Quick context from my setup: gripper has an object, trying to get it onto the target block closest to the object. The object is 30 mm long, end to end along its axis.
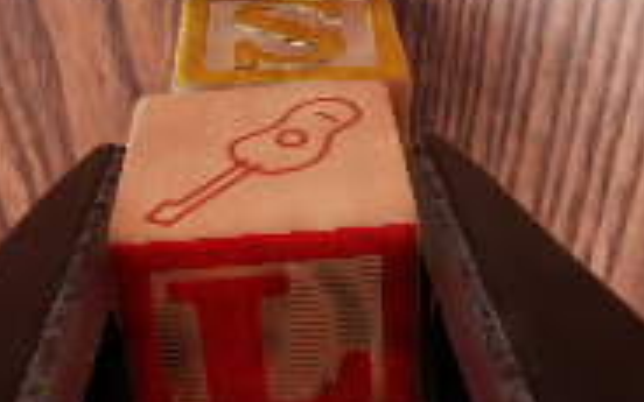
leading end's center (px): [269, 186]
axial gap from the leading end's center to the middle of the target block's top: 2 mm
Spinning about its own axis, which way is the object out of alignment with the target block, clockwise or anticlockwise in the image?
It's out anticlockwise.
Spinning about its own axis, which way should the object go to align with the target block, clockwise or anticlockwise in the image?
It should go clockwise.
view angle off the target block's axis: 35°
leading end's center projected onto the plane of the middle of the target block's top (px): [269, 177]
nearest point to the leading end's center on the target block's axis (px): [294, 190]
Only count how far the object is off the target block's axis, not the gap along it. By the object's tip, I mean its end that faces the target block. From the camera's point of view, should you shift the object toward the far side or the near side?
The far side
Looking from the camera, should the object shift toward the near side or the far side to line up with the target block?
Far side
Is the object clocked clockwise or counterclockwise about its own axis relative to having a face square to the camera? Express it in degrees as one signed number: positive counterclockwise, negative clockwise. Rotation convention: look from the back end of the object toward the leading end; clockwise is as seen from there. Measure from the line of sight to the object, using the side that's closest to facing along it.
3
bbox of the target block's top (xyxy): [168, 77, 414, 276]
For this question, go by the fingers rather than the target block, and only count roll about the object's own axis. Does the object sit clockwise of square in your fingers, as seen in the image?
No
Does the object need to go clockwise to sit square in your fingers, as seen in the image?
Yes
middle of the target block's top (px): [294, 182]
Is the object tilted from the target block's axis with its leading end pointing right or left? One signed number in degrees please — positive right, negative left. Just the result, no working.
0
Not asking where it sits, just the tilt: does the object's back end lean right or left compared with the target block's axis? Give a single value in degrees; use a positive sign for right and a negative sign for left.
0
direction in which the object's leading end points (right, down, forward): [-0.06, -0.47, 0.88]
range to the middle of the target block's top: 12.7 cm
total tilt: 1°
